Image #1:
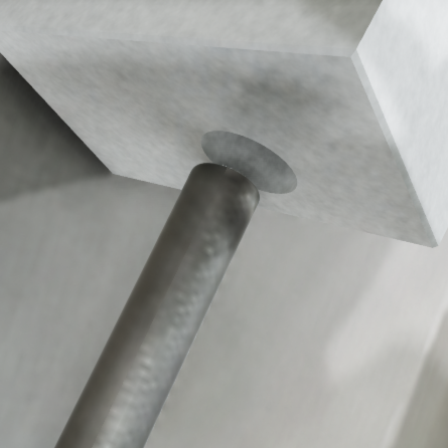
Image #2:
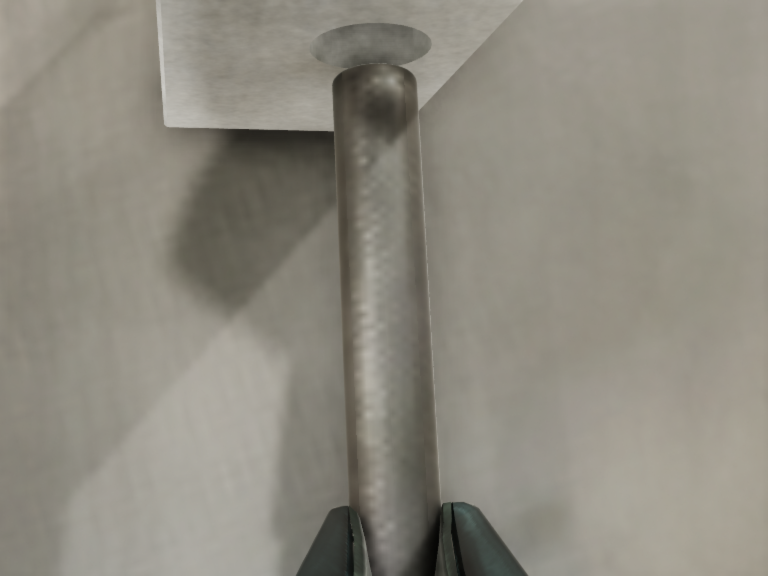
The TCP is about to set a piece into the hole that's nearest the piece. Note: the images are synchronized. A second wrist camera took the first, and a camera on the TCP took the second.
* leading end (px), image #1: [227, 181]
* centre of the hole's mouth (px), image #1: [248, 163]
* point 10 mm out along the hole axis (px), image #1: [216, 221]
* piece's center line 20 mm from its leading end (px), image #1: [170, 300]
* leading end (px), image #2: [374, 78]
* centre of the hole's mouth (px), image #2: [370, 47]
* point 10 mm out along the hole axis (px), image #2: [374, 125]
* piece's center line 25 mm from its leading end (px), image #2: [383, 269]
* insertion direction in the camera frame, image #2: [-0.04, -1.00, 0.08]
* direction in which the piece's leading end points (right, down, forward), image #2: [-0.05, -0.99, 0.16]
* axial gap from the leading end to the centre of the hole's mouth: 3 mm
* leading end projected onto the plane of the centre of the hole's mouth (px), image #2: [373, 55]
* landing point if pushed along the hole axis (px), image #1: [236, 164]
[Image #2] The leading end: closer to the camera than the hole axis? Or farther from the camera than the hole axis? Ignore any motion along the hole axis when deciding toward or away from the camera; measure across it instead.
farther
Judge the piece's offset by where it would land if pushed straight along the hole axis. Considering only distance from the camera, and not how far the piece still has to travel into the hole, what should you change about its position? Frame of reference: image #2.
Move it closer to the camera
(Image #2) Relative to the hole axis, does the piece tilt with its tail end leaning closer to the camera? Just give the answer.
yes
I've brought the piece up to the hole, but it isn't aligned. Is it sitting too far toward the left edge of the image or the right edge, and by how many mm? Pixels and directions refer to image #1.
The left edge, 1 mm
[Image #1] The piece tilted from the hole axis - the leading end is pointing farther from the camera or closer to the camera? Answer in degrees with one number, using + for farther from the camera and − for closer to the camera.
+4
